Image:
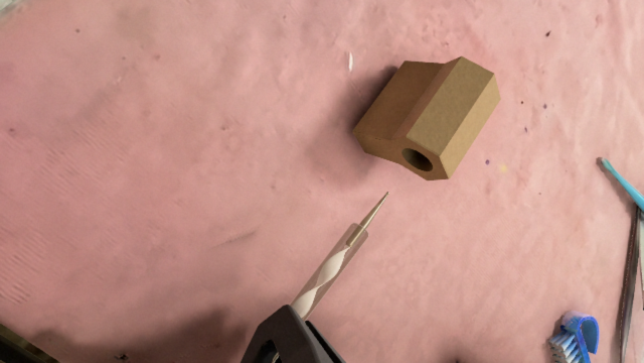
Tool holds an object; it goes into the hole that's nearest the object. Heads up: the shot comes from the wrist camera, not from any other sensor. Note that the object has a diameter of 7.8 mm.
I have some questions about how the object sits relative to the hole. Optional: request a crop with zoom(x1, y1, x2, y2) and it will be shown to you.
zoom(330, 120, 460, 250)
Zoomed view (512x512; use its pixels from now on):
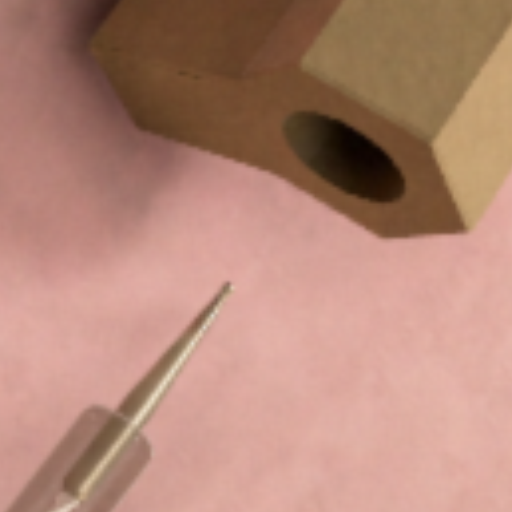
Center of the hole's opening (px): (343, 157)
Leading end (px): (231, 284)
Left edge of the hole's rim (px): (284, 119)
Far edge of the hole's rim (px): (326, 181)
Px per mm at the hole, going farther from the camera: 4.6
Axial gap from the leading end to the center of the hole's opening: 15.1 mm
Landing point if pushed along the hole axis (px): (316, 160)
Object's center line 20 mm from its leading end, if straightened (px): (113, 457)

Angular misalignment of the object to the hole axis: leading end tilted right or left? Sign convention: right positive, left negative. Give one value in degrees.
+3

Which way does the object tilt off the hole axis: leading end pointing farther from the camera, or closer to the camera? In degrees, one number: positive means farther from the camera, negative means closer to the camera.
-5

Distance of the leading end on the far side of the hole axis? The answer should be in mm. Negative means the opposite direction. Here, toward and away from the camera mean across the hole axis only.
+3.8
